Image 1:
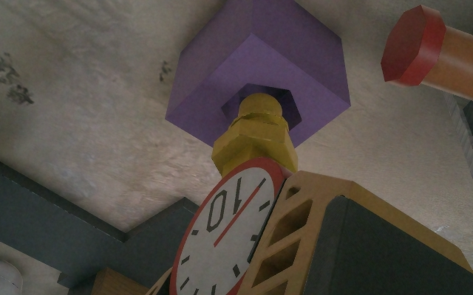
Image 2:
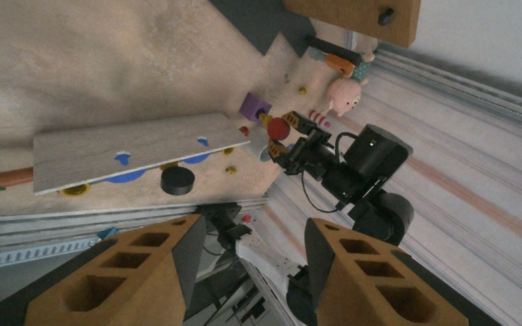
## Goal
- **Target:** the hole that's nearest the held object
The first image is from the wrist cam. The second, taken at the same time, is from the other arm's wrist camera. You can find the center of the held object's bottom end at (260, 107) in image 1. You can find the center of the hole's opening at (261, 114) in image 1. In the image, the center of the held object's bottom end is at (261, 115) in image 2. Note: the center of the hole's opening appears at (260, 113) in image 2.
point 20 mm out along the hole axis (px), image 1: (260, 153)
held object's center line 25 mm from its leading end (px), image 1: (255, 157)
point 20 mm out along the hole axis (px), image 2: (265, 117)
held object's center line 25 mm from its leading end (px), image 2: (268, 121)
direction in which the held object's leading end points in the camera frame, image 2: [-0.64, -0.61, 0.47]
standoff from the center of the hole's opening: 2 mm
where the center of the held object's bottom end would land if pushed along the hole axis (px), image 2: (260, 115)
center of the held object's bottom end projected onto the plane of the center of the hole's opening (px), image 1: (261, 103)
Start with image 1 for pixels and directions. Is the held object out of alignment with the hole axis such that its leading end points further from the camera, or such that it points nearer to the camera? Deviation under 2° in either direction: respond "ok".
ok
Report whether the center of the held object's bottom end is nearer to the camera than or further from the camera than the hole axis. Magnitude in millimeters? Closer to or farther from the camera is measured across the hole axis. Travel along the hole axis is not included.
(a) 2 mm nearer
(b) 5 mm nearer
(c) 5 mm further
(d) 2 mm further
b
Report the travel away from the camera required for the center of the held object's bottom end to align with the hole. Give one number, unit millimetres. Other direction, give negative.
5
